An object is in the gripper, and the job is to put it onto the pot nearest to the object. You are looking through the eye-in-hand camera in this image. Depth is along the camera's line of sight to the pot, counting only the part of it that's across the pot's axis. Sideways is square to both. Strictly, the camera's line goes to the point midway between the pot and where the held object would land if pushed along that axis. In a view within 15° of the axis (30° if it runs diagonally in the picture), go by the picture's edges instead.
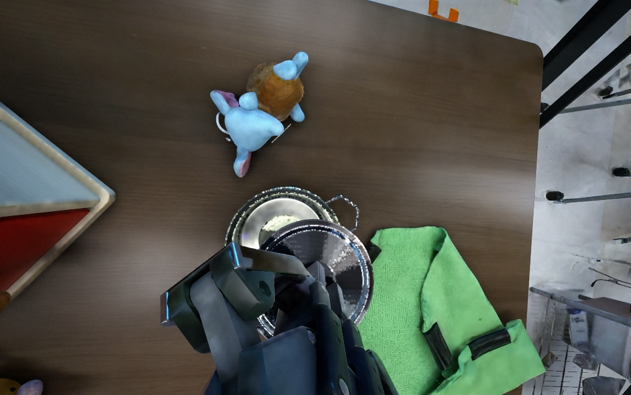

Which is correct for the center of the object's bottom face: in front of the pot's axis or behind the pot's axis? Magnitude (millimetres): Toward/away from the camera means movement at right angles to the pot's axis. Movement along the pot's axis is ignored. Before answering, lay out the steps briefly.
Leading end at (312, 284), pot at (287, 246)
Gap along the axis ≈ 25.0 mm
Pushed straight on, it lands at (306, 273)
Its miss has a component of 33.1 px away from the viewer
Scale that way ≈ 1.14 px/mm
Offset = 33.1 / 1.14 = 29.0 mm
Answer: 29.0 mm behind
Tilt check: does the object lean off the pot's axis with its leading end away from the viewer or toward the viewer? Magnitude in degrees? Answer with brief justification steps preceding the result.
If it were straight, the object would be seen about 24° from end-on
It's seen about 21° from end-on
Its back end leans 24 - 21 = 3° toward the viewer, so its leading end points away from the viewer
Answer: 3 deg away
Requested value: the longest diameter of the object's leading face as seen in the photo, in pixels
133
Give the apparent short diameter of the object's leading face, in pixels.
122
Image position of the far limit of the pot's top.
(313, 296)
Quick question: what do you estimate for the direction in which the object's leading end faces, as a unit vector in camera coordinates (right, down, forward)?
[-0.21, 0.04, 0.98]
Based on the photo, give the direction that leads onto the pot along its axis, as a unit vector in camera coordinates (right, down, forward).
[-0.22, -0.01, 0.98]
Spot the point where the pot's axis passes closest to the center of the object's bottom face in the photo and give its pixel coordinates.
(290, 253)
